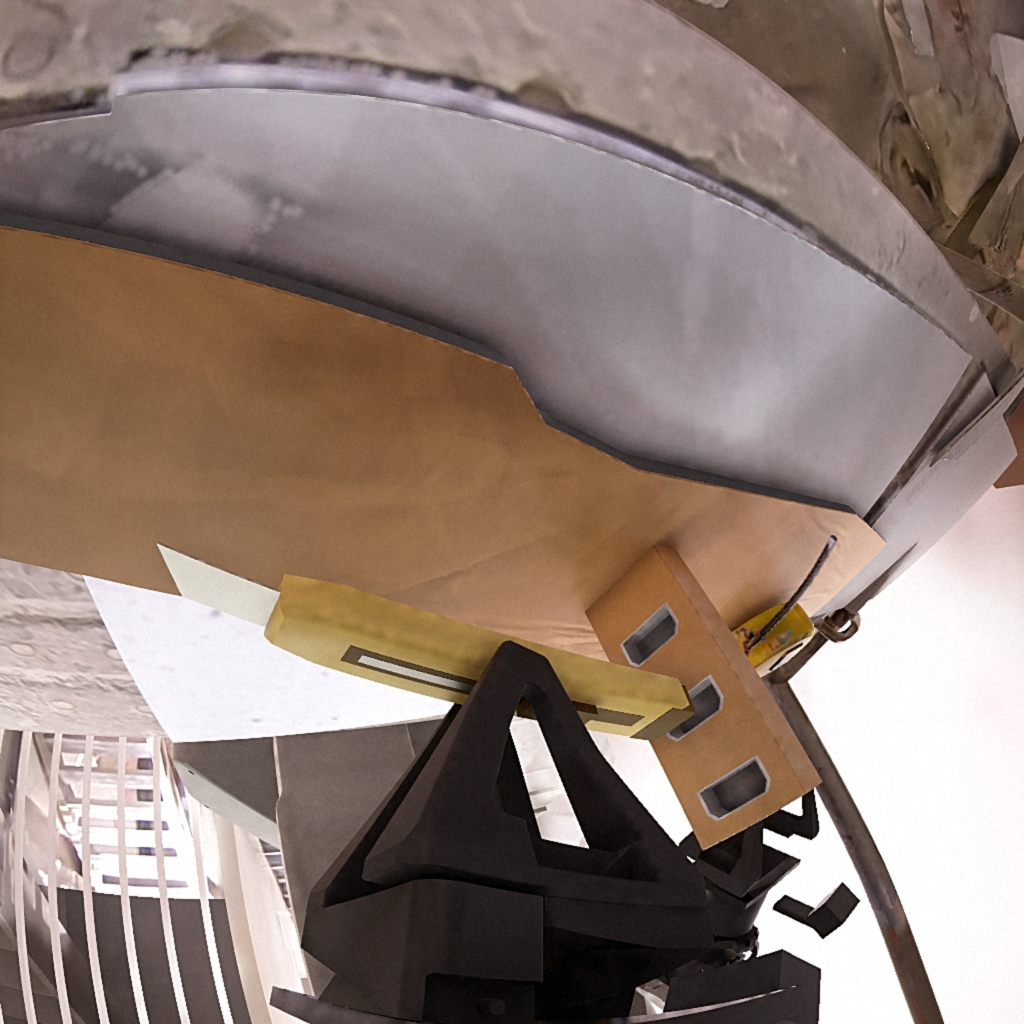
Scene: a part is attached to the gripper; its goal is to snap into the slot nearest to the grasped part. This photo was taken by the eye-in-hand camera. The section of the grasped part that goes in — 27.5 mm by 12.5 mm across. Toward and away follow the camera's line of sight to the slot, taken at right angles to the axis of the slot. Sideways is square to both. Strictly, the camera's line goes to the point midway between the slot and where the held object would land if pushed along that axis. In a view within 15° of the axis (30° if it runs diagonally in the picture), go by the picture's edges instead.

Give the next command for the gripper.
Swing the part's rear end 11° toward the bottom of the picture and 4° nearer to the camera, pivoting on its leading end. Then guide it straight in.
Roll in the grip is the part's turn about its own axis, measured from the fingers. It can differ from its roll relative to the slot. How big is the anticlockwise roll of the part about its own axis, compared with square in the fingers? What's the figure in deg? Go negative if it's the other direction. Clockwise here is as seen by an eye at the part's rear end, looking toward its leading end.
1
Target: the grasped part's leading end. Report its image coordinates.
(669, 713)
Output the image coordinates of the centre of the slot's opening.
(691, 710)
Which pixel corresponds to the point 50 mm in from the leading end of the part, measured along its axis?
(574, 695)
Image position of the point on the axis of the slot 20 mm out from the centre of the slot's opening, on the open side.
(663, 714)
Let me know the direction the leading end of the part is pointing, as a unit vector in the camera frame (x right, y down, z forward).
[0.81, 0.37, 0.45]
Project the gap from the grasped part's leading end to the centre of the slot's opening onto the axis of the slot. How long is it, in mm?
15.1 mm
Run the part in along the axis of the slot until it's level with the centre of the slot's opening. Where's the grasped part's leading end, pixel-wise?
(690, 711)
